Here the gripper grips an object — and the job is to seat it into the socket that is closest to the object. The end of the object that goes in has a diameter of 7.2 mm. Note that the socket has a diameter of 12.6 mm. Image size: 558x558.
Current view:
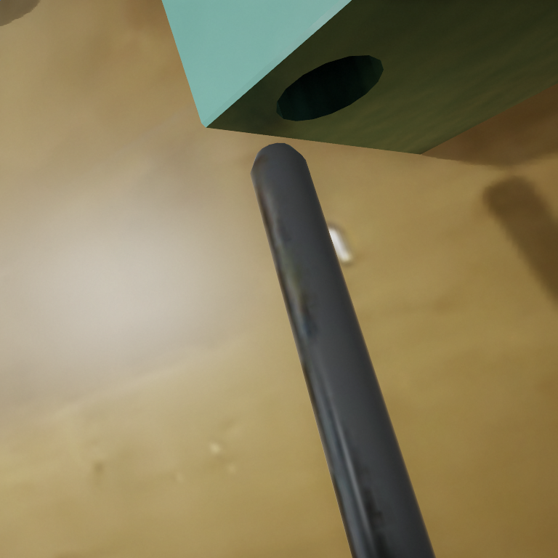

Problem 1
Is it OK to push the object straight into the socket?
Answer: No. Swing the object's tail end 16° farther from the camera, pivoting on its leading end. Shift the object 9 mm right and 5 mm closer to the camera. Then slide it straight in.
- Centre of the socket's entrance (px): (329, 91)
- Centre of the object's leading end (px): (274, 156)
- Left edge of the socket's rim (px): (276, 112)
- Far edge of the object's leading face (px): (280, 169)
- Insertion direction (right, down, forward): [-0.31, -0.95, 0.08]
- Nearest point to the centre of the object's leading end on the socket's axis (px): (337, 116)
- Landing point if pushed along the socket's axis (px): (266, 133)
